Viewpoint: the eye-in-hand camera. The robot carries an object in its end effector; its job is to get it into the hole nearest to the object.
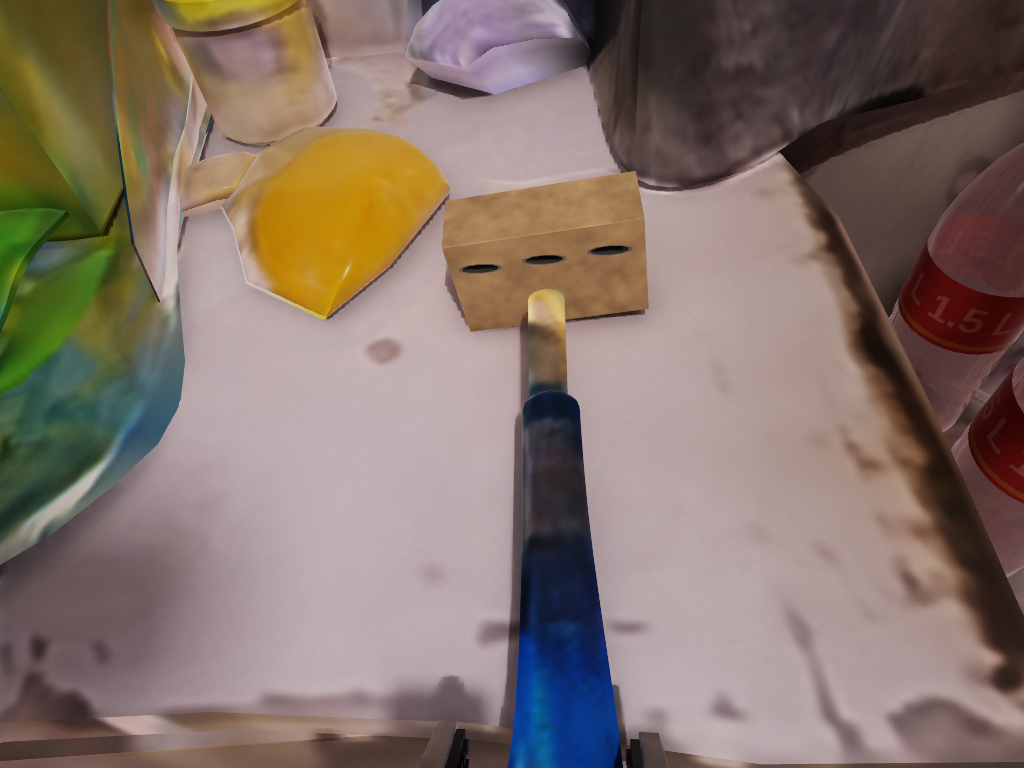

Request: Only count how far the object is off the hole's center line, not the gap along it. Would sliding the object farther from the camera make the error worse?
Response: Yes
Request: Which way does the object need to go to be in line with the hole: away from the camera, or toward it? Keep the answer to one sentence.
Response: It needs to go toward the camera.
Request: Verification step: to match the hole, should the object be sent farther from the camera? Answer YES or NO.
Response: NO
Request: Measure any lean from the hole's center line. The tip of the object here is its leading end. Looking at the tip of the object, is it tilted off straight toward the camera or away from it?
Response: Toward
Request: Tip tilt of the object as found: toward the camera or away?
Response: As found, the tip is tilted 2° toward the camera.
